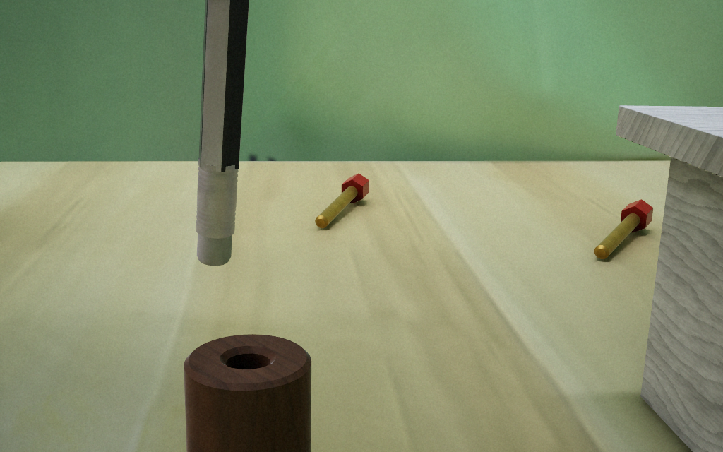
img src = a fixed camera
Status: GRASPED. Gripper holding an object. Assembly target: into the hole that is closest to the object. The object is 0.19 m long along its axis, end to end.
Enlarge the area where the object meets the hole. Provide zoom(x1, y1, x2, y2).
zoom(80, 42, 490, 452)
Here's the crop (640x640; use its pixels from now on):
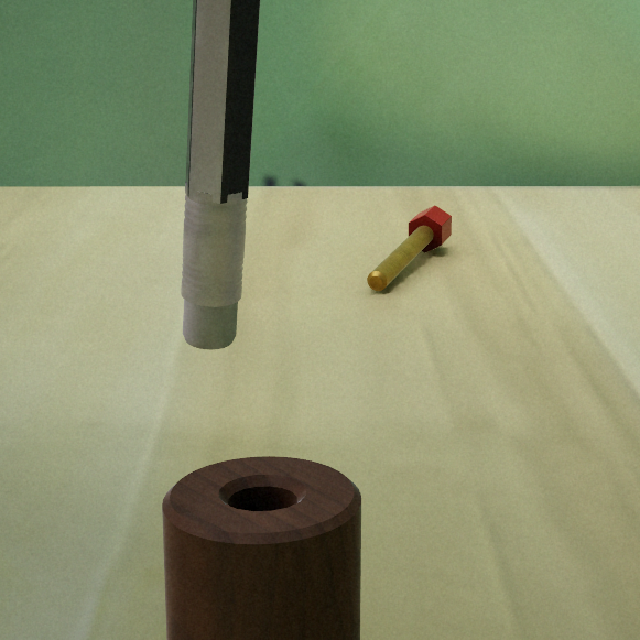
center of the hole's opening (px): [262, 492]
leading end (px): [209, 341]
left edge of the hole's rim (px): [222, 494]
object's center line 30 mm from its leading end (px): [220, 111]
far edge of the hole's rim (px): [261, 476]
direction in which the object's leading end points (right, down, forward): [-0.12, 0.91, 0.40]
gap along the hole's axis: 21.2 mm
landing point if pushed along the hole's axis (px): [212, 496]

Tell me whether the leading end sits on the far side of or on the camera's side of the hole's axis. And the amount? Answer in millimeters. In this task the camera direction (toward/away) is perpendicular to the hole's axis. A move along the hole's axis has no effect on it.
camera's side, 0.6 mm

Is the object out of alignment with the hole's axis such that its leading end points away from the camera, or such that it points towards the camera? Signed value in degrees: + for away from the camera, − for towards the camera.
9

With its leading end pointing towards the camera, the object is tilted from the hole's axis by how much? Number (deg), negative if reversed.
-9

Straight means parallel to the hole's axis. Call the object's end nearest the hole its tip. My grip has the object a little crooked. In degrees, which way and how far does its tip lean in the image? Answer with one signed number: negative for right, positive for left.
4°

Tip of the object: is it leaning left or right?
Left.
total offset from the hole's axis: 6.5 mm
